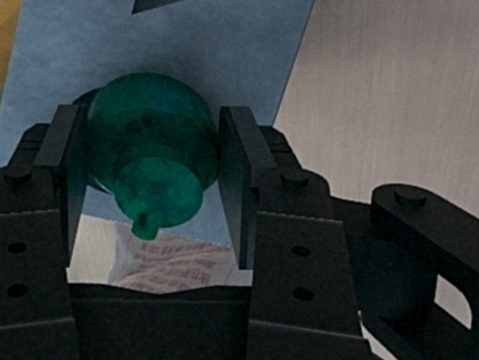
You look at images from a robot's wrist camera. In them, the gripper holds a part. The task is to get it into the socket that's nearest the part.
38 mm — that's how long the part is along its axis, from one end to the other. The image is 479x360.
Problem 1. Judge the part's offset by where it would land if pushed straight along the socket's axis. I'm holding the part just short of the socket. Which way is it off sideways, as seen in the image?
Right.

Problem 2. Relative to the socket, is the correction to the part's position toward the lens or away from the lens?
Away from the lens

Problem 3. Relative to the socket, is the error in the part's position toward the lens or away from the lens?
Toward the lens

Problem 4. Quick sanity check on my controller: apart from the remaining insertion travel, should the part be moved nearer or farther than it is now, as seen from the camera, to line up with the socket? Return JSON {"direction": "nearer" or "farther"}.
{"direction": "farther"}
